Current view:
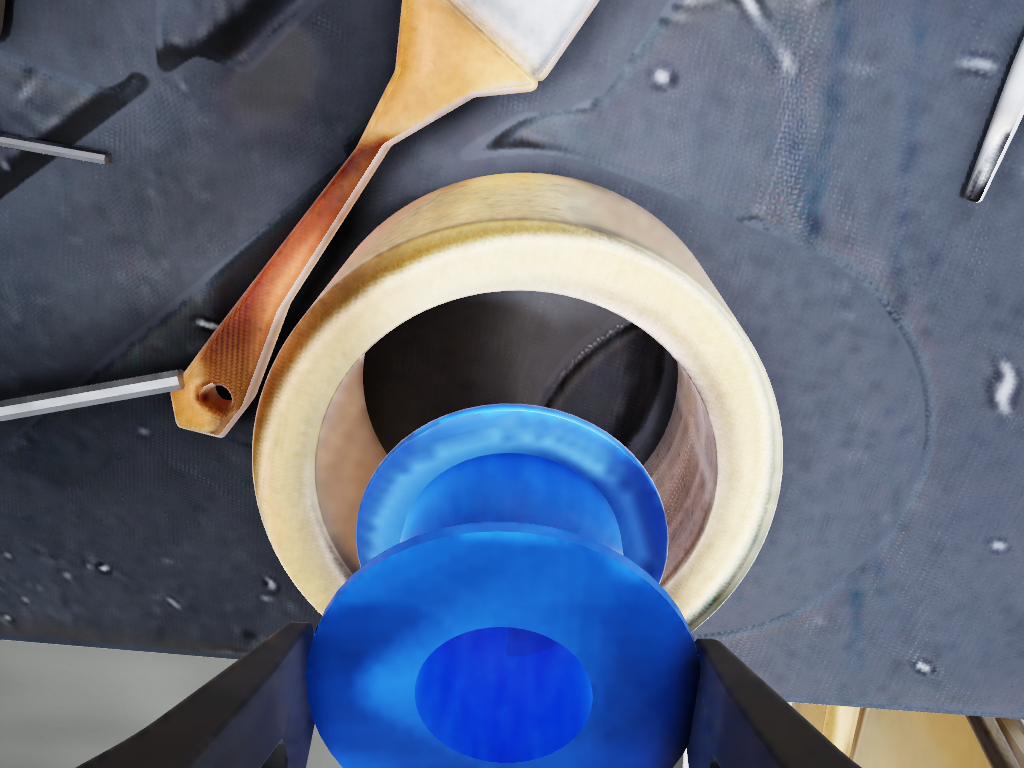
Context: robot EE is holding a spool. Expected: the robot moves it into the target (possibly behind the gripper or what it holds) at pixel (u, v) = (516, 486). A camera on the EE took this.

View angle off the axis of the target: 29.7°
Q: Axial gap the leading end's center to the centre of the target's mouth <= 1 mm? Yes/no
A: No
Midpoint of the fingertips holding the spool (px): x=502, y=666
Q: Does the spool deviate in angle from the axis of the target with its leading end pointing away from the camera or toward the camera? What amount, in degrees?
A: Toward, 1.5°
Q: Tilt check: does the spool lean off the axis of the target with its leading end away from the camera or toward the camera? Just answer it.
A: Toward
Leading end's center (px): x=511, y=541
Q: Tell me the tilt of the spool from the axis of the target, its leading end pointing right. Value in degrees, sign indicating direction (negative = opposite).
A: 0.0
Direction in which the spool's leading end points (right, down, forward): [0.03, -0.41, 0.91]
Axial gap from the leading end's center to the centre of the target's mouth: 29.0 mm
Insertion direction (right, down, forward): [0.02, -0.39, 0.92]
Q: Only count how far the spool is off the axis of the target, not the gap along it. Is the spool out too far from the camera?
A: No
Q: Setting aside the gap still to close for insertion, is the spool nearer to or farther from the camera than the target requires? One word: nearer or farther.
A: nearer
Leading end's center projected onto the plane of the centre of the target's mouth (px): x=515, y=458
